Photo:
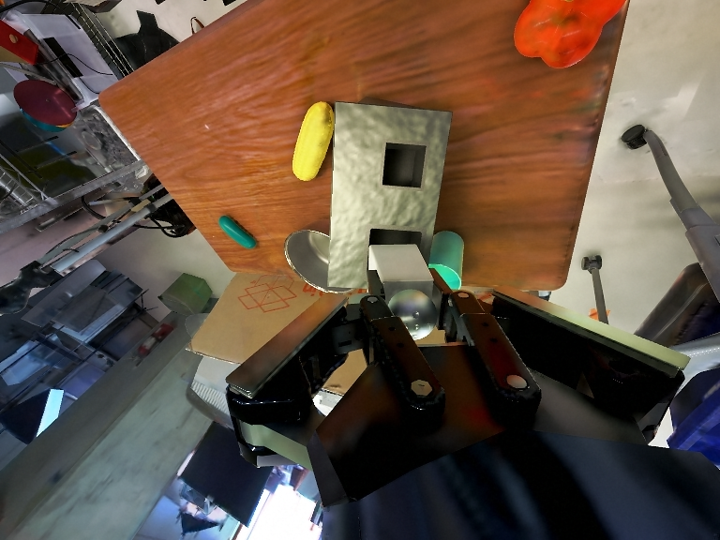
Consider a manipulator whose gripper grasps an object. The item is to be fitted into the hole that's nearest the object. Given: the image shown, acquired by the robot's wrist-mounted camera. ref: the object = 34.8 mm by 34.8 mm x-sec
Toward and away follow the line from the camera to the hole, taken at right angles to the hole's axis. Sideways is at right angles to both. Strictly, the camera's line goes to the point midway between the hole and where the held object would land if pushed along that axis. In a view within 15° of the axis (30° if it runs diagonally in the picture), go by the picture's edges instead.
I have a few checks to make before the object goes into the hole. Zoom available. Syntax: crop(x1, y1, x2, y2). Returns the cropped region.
crop(290, 180, 470, 360)
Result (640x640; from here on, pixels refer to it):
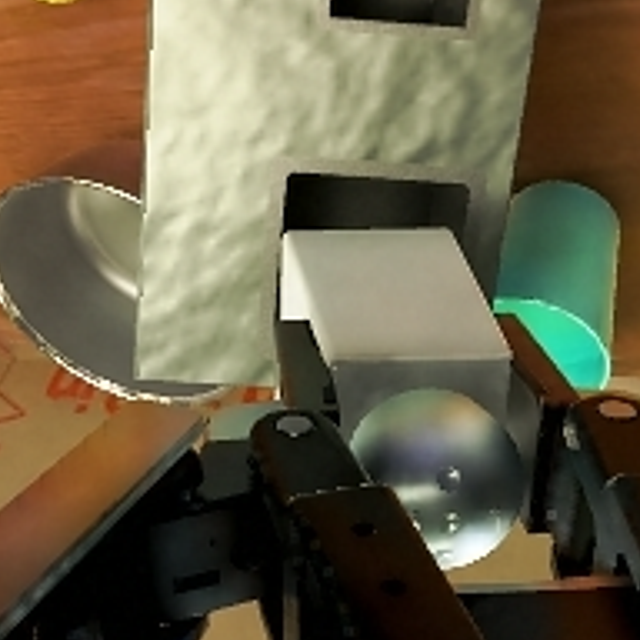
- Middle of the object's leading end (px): (363,307)
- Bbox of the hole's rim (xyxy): [271, 171, 471, 357]
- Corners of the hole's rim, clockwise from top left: (286,171), (471,184), (445,357), (271,346)
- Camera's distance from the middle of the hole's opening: 20.9 cm
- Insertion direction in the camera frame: [-0.02, -0.31, 0.95]
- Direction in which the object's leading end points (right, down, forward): [-0.04, -0.38, 0.92]
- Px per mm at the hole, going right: 4.7
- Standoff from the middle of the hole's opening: 6 mm
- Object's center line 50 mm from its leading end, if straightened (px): (403,401)
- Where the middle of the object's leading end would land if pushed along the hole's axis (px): (360,299)
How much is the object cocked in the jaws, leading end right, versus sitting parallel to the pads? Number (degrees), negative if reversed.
0
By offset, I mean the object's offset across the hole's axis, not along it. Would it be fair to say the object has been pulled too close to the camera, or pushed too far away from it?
pushed
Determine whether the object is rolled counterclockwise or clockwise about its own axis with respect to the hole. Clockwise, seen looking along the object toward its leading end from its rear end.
Counterclockwise
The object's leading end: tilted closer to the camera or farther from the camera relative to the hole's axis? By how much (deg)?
Closer, 4°
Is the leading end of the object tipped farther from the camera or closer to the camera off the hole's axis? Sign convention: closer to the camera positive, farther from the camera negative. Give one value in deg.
4
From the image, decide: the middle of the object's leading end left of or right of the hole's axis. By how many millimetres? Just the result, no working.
Left, 5 mm
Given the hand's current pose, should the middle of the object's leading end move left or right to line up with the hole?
Right
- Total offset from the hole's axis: 7 mm
